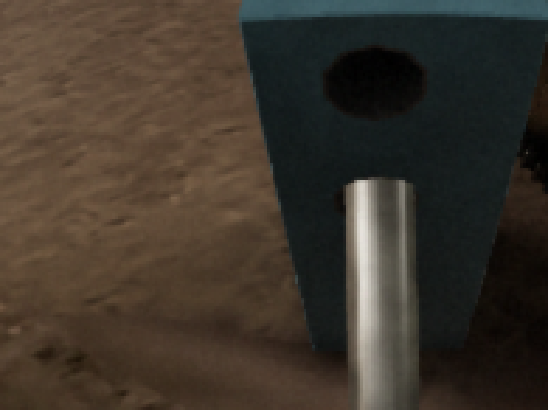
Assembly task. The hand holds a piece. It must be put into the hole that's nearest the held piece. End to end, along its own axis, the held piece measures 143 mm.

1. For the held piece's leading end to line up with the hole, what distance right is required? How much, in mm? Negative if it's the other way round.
-0.1

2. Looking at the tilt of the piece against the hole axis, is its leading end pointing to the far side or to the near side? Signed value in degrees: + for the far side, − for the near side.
-22.3

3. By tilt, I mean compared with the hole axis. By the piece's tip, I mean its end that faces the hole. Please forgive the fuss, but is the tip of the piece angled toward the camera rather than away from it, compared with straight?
Yes

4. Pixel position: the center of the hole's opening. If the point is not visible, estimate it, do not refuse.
(375, 84)

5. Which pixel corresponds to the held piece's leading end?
(379, 188)

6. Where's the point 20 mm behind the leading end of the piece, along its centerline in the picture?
(382, 345)

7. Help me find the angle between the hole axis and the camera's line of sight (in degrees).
42.7°

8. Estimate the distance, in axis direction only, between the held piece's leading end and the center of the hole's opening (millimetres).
19.8 mm

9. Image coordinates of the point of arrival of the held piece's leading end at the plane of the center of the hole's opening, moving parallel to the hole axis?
(376, 82)

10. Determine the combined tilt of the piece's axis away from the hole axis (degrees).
22.3°
